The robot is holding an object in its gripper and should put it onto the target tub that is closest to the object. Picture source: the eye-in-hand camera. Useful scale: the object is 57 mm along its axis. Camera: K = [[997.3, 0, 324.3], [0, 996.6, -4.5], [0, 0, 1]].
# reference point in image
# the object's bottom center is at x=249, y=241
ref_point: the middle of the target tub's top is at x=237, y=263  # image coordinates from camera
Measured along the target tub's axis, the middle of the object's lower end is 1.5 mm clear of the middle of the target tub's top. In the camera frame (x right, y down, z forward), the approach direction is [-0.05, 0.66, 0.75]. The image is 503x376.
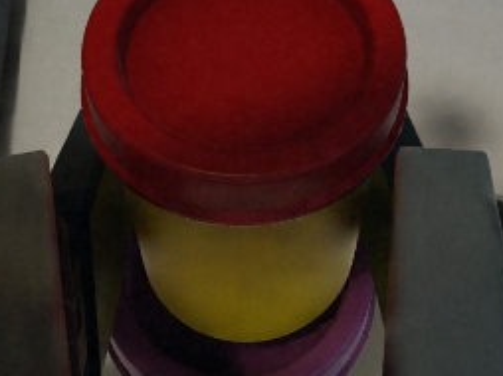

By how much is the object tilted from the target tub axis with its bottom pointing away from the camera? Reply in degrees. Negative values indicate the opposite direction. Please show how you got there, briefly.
If it were straight, the object would be seen about 28° from end-on
It's seen about 27° from end-on
Its back end leans 28 - 27 = 1° towards the camera, so its bottom points away from the camera
Answer: 1
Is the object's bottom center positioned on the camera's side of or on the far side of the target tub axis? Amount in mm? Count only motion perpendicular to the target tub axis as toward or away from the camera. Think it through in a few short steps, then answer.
Bottom at x=249, y=241, target tub at x=237, y=263
Gap along the axis ≈ 1.5 mm
Pushed straight on, it lands at x=249, y=245
Its miss has a component of 17.0 px away from the camera
Scale that way ≈ 5.34 px/mm
Offset = 17.0 / 5.34 = 3.2 mm
Answer: 3.2 mm to the far side
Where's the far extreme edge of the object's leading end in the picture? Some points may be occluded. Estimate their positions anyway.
x=246, y=151
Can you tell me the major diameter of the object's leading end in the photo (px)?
210
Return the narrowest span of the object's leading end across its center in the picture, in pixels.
192
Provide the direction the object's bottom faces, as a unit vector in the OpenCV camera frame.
[-0.05, 0.65, 0.76]
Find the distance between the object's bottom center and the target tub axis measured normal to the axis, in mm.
3.9
